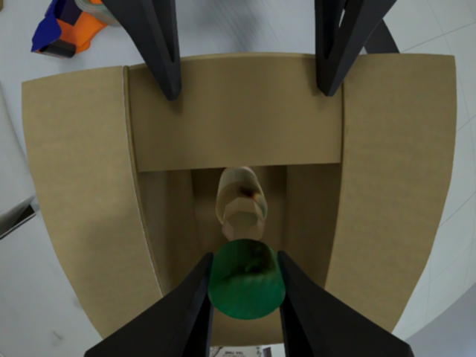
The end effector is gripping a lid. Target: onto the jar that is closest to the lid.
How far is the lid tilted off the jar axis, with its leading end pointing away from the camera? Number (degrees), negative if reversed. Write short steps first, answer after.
Leading end at (245, 266)
20 mm back along its center line: (245, 293)
If it were straight, that would be at (247, 295)
The difference has a component of 1.9 px towards the camera
At about 1.62 px/mm, that's 1.9 / 1.62 = 1.2 mm
Its back end leans asin(1.2 / 20) = 3° that way, so its leading end points away from the camera
=> +3

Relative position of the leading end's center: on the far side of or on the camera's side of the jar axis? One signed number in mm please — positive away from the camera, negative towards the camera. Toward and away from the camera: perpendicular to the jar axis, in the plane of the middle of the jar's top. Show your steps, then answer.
Leading end at (245, 266), jar at (243, 228)
Gap along the axis ≈ 33.0 mm
Pushed straight on, it lands at (243, 232)
Its miss has a component of 4.6 px away from the camera
Scale that way ≈ 1.42 px/mm
Offset = 4.6 / 1.42 = 3.2 mm
=> +3.2

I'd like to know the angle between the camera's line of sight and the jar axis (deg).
29°

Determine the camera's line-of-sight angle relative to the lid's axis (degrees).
35°

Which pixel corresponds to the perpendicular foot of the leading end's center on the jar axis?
(245, 261)

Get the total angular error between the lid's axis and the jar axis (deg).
4°
